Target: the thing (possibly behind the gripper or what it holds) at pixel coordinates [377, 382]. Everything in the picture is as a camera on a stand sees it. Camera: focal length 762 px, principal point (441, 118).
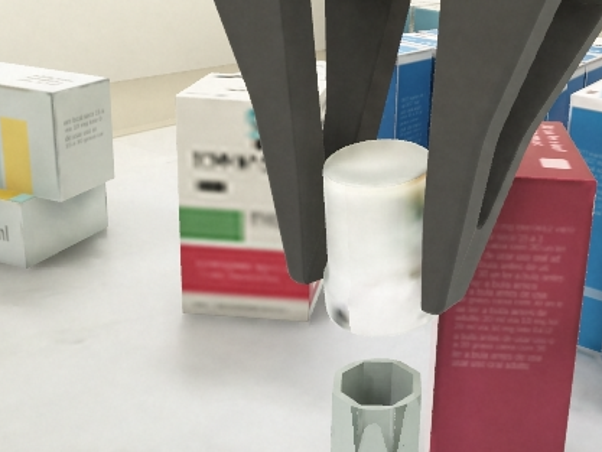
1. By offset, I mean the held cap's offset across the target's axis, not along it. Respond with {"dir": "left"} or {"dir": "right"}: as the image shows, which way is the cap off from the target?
{"dir": "right"}

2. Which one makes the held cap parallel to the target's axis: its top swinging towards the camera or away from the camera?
Away

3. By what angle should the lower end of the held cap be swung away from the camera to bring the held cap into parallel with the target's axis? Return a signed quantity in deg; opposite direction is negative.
-10

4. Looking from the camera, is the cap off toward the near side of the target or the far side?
Far side

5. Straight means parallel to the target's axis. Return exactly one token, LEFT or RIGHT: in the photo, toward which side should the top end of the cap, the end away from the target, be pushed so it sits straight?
RIGHT

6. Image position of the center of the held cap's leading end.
(387, 301)

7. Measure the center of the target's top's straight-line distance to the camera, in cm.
15.1 cm

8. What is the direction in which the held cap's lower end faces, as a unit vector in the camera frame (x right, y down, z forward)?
[0.02, 0.90, 0.44]

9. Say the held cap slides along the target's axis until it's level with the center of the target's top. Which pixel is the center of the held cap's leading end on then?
(384, 374)
